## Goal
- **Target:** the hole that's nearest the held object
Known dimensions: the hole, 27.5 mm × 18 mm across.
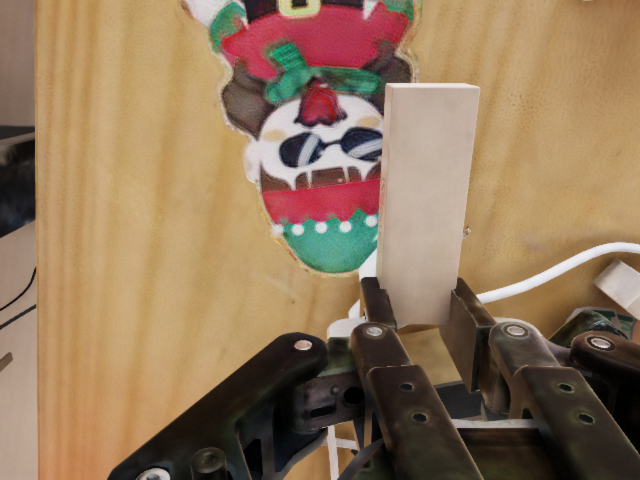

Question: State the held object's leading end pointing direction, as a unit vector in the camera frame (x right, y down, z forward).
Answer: [-0.01, 0.93, 0.37]

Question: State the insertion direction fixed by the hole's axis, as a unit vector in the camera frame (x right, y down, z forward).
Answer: [0.22, 0.92, 0.33]

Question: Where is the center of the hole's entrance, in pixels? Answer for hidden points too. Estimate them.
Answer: [468, 399]

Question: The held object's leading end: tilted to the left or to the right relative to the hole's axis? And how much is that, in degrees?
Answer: Left, 13°

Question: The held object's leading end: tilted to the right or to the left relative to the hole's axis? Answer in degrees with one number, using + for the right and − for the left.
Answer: -13

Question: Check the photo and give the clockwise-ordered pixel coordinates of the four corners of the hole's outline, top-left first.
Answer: [426, 390], [498, 377], [516, 409], [436, 423]

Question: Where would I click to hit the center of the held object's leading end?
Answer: [411, 313]

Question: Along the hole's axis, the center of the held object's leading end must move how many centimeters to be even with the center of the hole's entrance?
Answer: 3.69 cm

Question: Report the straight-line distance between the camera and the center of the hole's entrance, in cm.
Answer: 19.0 cm

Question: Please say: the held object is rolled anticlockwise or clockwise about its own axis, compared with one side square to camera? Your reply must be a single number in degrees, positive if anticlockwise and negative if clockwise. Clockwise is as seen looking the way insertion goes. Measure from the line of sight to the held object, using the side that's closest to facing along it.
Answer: 13

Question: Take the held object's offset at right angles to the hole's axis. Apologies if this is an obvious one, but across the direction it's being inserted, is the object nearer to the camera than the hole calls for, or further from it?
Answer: further
